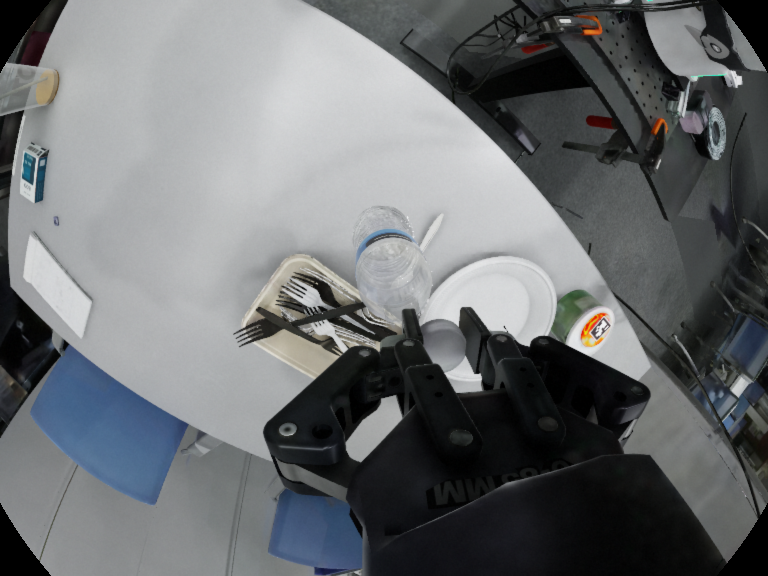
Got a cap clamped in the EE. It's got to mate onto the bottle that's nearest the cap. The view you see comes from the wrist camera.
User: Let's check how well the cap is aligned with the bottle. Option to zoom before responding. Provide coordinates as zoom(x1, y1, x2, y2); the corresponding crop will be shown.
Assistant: zoom(360, 270, 480, 390)
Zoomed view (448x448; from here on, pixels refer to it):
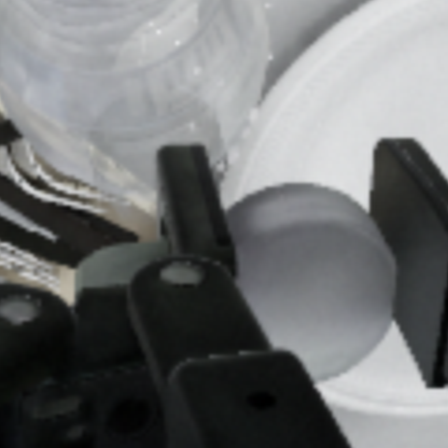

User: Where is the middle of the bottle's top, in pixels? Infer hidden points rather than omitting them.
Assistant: [161, 171]

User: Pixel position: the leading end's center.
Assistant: [287, 266]

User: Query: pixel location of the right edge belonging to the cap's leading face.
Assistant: [379, 235]

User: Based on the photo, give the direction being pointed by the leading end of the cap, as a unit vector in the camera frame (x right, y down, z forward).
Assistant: [-0.05, -0.36, 0.93]

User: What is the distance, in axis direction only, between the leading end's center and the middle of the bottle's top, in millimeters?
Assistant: 35.8

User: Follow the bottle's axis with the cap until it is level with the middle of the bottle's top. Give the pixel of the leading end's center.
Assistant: [240, 143]

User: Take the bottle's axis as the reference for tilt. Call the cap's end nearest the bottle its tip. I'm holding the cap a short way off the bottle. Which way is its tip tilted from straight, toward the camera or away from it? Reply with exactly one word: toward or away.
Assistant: away

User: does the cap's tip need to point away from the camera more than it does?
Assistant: no
